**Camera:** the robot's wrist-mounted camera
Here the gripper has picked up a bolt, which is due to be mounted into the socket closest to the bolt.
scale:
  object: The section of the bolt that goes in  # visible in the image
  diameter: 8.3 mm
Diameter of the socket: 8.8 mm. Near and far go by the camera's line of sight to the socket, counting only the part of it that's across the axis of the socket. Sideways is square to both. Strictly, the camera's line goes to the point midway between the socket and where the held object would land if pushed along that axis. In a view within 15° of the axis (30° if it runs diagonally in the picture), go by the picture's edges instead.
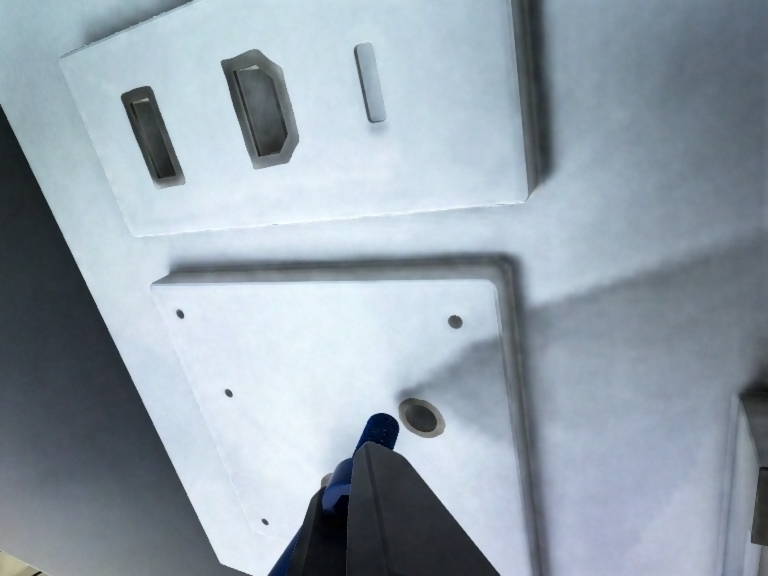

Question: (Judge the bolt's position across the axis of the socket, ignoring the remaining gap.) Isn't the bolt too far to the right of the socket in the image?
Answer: No
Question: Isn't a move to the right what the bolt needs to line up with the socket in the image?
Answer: Yes
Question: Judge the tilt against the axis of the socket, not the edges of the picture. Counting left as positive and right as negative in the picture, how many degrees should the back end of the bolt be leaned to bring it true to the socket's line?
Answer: 8°
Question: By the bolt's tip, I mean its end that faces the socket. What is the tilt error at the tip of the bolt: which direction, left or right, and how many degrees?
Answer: Left, 8°
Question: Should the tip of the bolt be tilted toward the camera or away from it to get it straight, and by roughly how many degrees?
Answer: Toward the camera, 14°
